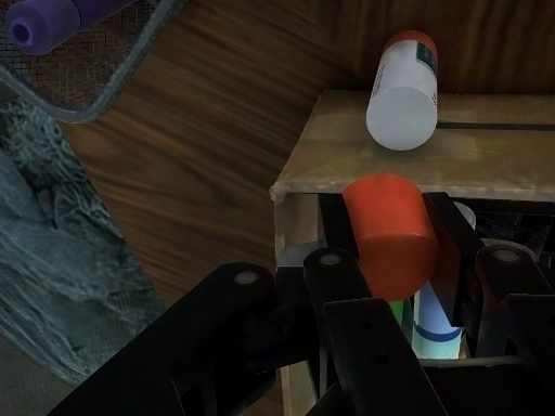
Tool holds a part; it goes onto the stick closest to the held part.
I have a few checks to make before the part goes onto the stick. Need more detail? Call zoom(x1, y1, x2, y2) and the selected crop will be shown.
zoom(250, 30, 520, 300)
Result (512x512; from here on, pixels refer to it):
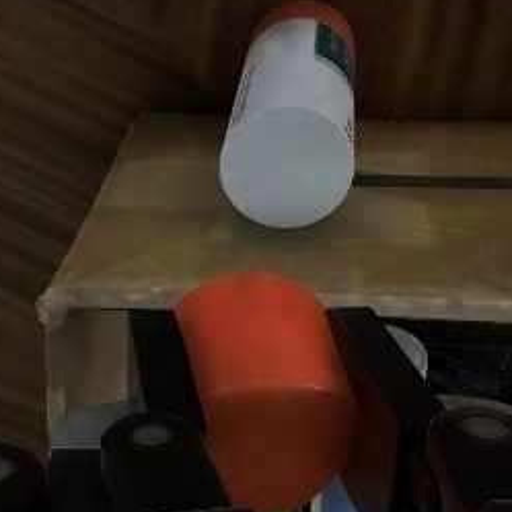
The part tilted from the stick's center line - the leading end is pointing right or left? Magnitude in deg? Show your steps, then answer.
Leading end at (243, 344)
20 mm back along its center line: (261, 430)
If it were straight, that would be at (231, 416)
The difference has a component of 31.2 px right
At about 7.06 px/mm, that's 31.2 / 7.06 = 4.4 mm
Its rear end leans asin(4.4 / 20) = 13° that way, so its leading end points left
Answer: 13 degrees left
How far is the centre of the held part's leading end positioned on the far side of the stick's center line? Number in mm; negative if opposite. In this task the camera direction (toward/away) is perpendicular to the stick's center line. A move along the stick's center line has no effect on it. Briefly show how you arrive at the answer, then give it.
Leading end at (243, 344), stick at (285, 168)
Gap along the axis ≈ 57.7 mm
Pushed straight on, it lands at (267, 196)
Its miss has a component of 30.0 px away from the camera
Scale that way ≈ 4.64 px/mm
Offset = 30.0 / 4.64 = 6.5 mm
Answer: 6.5
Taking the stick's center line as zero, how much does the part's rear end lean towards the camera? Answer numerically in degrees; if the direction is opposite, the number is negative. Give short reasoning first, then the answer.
If it were straight, the part would be seen about 32° from end-on
It's seen about 39° from end-on
Its rear end leans 39 - 32 = 7° away from the camera, so its leading end points towards the camera
Answer: -7
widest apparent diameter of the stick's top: 135 px
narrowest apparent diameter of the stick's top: 123 px
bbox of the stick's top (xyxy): [219, 104, 354, 228]
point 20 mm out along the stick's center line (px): (280, 210)
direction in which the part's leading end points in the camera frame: [0.01, -0.62, 0.79]
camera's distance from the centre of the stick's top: 22.5 cm
